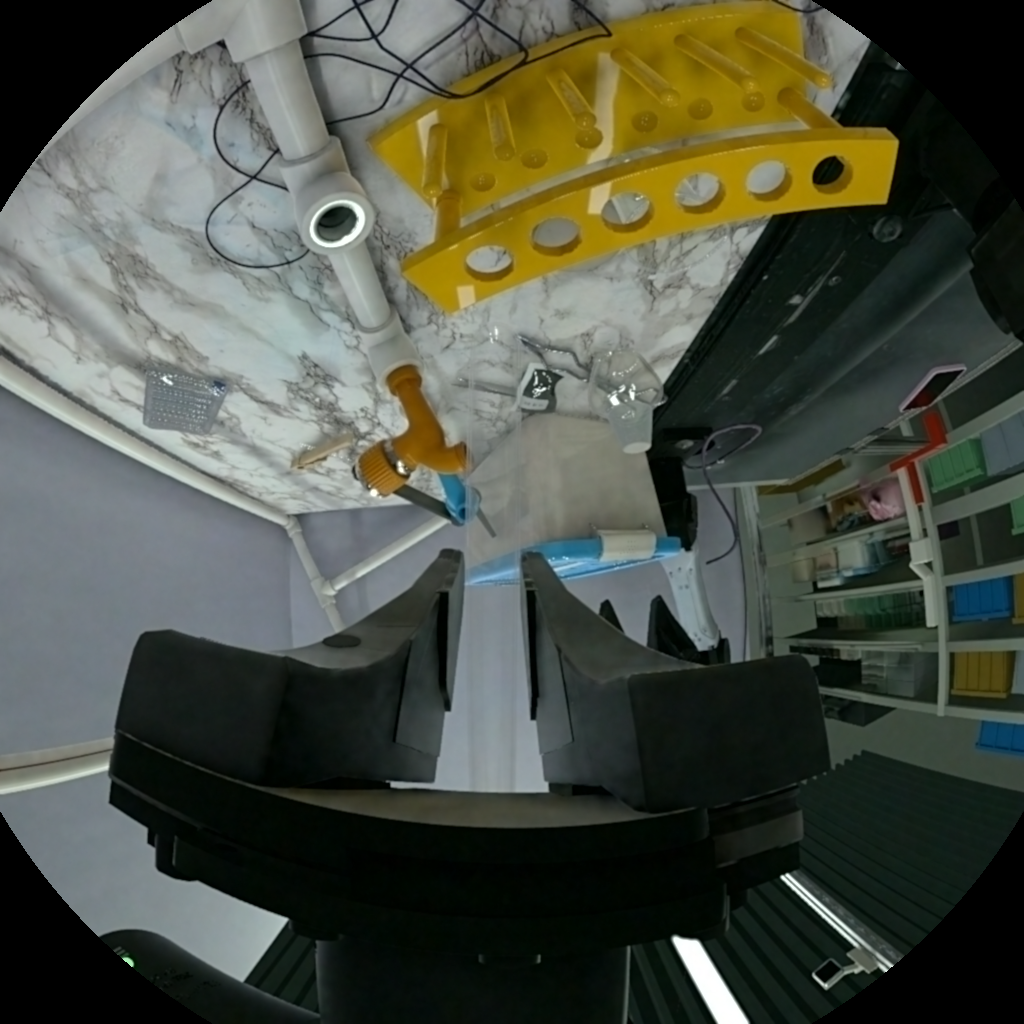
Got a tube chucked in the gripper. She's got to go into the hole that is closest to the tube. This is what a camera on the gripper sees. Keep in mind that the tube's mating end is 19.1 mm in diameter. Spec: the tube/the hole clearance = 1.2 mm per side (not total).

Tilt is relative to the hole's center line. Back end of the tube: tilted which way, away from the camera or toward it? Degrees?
Away from the camera, 11°

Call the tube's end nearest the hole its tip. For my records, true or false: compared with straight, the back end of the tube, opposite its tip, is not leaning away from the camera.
False

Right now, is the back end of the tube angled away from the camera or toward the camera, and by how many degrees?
Away from the camera, 11 degrees

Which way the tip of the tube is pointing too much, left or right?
It points too much to the right.
